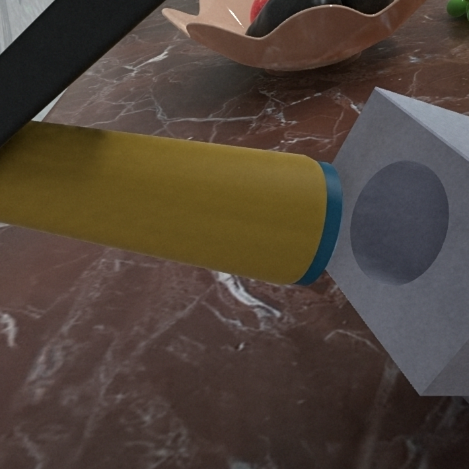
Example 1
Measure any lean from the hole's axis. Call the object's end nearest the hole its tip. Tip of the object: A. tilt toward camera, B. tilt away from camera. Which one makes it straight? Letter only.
B
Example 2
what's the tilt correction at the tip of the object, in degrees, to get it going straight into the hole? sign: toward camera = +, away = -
-15°
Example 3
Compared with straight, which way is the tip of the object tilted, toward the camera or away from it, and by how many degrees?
Toward the camera, 15°
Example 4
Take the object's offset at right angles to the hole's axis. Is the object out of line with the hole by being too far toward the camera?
No
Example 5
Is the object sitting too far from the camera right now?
Yes
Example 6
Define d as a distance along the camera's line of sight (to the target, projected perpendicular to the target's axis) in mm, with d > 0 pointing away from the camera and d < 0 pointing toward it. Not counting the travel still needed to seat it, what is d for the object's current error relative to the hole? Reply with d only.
0.6
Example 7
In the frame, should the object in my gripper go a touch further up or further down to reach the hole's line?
up
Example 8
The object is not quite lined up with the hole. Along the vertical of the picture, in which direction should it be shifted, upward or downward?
Upward
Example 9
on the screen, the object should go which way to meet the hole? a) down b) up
b
